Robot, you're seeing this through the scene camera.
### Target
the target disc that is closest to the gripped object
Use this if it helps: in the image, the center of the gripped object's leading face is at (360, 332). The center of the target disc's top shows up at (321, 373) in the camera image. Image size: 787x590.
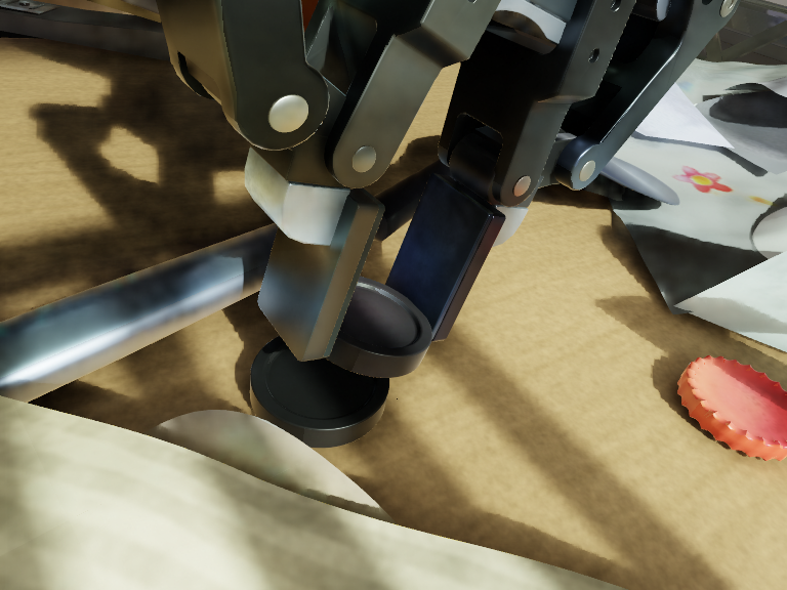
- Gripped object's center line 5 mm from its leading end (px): (367, 316)
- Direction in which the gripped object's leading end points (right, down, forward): [-0.37, 0.81, 0.46]
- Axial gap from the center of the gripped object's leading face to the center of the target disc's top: 5.8 mm
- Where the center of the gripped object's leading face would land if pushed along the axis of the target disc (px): (357, 350)
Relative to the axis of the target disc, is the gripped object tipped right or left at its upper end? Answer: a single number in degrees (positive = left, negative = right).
-11
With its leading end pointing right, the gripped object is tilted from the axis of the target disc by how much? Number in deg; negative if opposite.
-11
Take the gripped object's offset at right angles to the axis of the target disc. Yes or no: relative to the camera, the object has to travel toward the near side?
Yes
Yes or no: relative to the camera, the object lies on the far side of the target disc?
Yes
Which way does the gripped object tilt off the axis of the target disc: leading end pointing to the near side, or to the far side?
Near side
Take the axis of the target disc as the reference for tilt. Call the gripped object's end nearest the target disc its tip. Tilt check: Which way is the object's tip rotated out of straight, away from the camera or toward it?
The tip is rotated 8° toward the camera.
